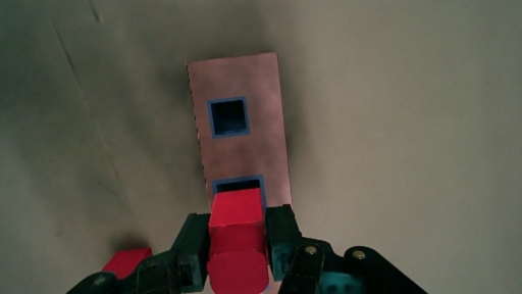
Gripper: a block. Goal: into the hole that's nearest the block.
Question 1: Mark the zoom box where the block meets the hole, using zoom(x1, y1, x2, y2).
zoom(160, 134, 320, 294)
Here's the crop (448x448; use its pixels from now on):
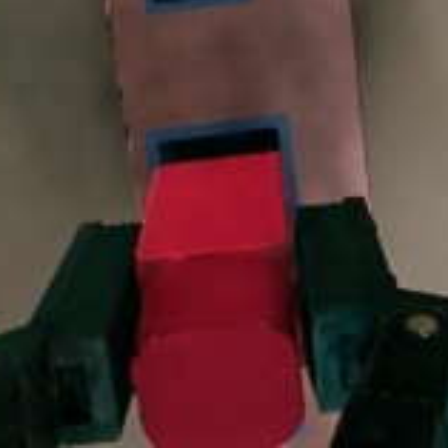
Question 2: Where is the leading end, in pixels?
(226, 213)
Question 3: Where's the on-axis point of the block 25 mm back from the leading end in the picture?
(224, 275)
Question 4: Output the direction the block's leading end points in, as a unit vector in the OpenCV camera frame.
[-0.05, -0.31, 0.95]
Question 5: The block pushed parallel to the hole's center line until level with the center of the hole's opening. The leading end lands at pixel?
(228, 193)
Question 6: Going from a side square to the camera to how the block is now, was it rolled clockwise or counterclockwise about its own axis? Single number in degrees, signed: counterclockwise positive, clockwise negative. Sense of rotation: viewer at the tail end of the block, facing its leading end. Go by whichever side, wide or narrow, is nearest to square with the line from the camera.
9
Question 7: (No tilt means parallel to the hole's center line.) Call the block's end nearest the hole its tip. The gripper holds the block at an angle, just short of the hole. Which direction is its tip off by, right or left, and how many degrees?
Left, 2 degrees
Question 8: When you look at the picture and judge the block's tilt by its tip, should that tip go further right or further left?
The tip should go further right.
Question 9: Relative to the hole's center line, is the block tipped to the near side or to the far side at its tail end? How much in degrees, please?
7° to the far side
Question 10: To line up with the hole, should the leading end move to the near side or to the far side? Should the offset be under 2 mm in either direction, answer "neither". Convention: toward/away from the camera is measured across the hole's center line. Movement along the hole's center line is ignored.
neither
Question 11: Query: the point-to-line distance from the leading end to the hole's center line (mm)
0.9
